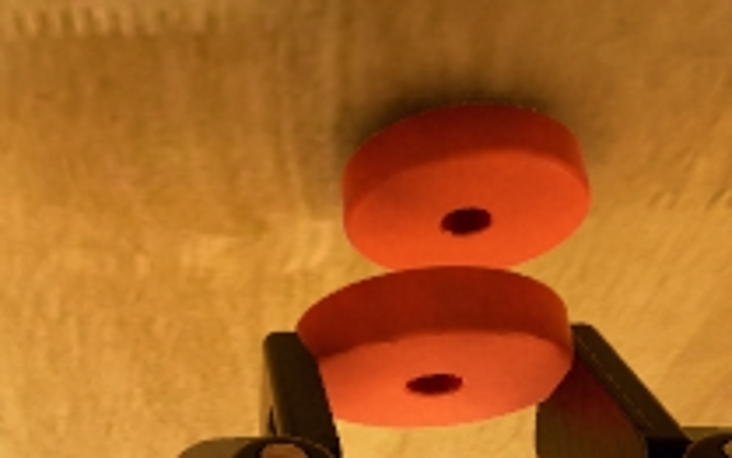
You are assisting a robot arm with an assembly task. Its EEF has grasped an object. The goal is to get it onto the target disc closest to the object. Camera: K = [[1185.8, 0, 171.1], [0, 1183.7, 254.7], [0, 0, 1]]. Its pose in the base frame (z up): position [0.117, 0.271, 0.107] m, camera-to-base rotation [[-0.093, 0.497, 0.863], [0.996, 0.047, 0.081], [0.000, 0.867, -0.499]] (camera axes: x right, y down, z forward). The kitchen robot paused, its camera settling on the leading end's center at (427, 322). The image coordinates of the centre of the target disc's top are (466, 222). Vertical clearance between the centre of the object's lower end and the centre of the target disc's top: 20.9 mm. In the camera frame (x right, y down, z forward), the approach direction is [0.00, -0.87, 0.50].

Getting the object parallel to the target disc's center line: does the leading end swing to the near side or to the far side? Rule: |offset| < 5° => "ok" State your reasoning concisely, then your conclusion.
If it were straight, the object would be seen about 64° from end-on
It's seen about 66° from end-on
Its rear end leans 66 - 64 = 2° to the far side, so its leading end points to the near side
Answer: ok
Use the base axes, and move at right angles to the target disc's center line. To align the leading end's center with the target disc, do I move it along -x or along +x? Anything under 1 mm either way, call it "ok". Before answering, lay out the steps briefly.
Move right ≈ 7.5 mm, along [-0.35, 0.94, 0.00]
Move to the far side ≈ 9.5 mm, along [0.94, 0.35, 0.00]
x: 7.5 × -0.35 + 9.5 × 0.94 = 6.3 mm
Answer: +x
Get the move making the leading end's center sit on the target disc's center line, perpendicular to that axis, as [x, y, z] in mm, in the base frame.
[6.3, 10.3, 0.0]
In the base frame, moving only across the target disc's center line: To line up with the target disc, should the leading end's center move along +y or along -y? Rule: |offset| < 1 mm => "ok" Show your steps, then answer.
Move right ≈ 7.5 mm, along [-0.35, 0.94, 0.00]
Move to the far side ≈ 9.5 mm, along [0.94, 0.35, 0.00]
y: 7.5 × 0.94 + 9.5 × 0.35 = 10.4 mm
Answer: +y
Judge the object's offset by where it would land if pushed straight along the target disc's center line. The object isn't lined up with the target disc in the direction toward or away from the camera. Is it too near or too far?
Too near
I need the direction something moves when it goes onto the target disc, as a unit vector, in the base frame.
[0.00, 0.00, -1.00]
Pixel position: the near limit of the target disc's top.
(459, 155)
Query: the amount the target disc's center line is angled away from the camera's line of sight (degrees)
60°
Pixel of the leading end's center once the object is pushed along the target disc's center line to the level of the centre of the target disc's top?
(412, 197)
